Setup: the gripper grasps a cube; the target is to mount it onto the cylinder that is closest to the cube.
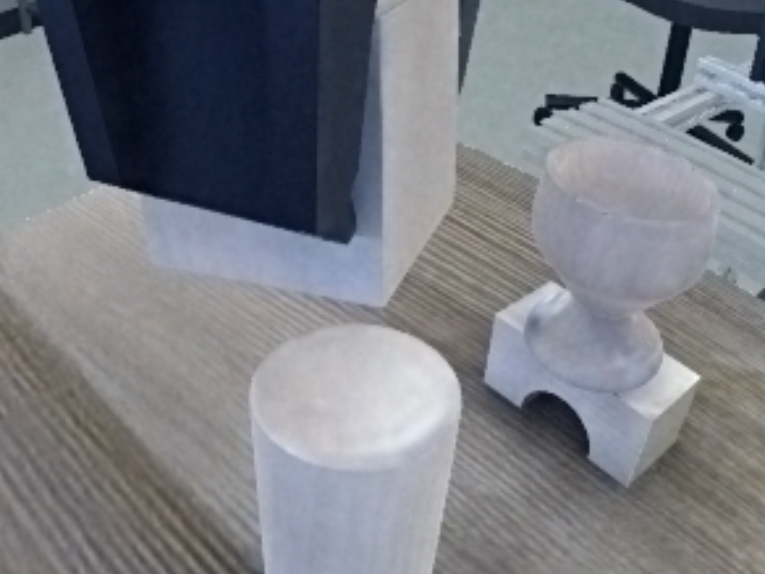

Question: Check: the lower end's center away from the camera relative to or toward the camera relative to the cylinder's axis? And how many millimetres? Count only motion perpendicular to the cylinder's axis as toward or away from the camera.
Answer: Away, 4 mm
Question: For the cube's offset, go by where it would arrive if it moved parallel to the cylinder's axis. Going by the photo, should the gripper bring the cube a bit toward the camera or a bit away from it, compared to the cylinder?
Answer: A bit toward the camera, 4 mm.
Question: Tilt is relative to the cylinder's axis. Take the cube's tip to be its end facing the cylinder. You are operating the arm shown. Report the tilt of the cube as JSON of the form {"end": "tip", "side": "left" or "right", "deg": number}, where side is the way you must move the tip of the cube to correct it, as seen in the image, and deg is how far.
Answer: {"end": "tip", "side": "left", "deg": 2}
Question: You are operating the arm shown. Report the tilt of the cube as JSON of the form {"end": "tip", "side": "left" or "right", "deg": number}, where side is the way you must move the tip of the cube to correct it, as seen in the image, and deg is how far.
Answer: {"end": "tip", "side": "left", "deg": 2}
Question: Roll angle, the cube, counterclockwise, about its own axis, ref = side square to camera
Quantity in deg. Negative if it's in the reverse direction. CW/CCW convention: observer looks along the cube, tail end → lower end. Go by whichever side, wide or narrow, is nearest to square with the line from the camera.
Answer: -25
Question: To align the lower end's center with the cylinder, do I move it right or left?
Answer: Right
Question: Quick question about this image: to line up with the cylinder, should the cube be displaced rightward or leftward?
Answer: It should be displaced rightward.
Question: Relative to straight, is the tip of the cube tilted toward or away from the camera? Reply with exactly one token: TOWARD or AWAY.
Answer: TOWARD
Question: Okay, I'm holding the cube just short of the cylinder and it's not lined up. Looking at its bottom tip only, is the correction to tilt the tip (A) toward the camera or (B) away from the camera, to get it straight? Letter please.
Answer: B
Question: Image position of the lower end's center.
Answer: (311, 230)
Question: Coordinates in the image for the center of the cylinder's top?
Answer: (356, 387)
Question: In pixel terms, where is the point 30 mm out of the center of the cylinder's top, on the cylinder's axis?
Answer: (362, 198)
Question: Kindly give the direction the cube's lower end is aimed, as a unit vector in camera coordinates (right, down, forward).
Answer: [0.05, 0.76, 0.65]
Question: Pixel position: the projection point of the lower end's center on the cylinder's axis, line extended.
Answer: (361, 249)
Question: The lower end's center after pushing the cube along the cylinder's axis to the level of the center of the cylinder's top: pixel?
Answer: (312, 366)
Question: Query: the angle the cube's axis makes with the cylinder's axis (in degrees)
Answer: 6 deg
